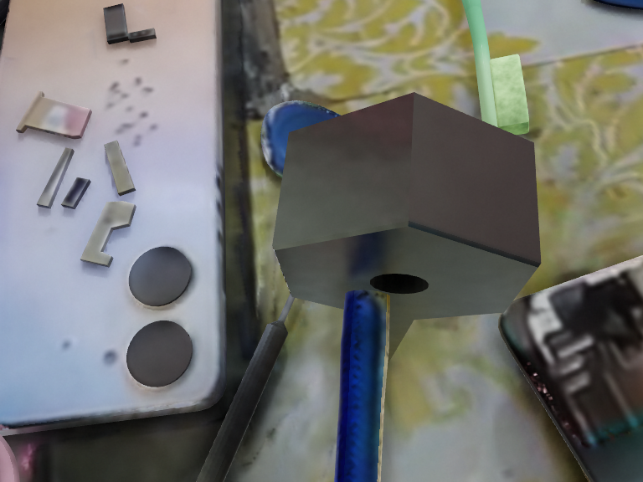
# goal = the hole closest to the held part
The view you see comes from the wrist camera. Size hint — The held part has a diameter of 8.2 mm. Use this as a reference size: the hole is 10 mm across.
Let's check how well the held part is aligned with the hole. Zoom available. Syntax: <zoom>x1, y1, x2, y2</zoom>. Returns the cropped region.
<zoom>250, 230, 490, 470</zoom>
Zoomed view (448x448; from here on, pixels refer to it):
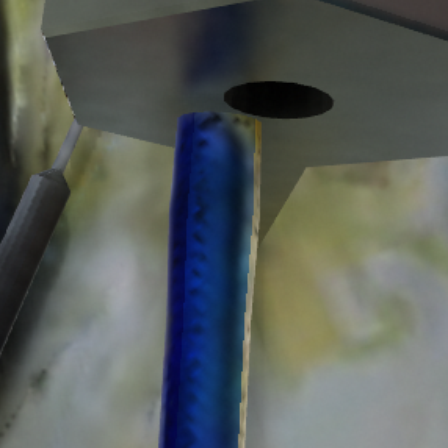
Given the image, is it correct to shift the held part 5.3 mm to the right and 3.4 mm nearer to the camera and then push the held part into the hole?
No. Swing the held part's tail end 5° nearer to the camera, pivoting on its leading end. Then make that move, and slide it straight in.
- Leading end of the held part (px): [219, 122]
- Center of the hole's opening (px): [278, 100]
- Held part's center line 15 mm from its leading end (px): [210, 284]
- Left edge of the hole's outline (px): [222, 97]
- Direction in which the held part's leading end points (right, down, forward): [0.08, -0.94, 0.33]
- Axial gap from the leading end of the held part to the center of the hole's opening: 1.3 mm
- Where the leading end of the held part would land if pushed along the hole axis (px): [220, 109]
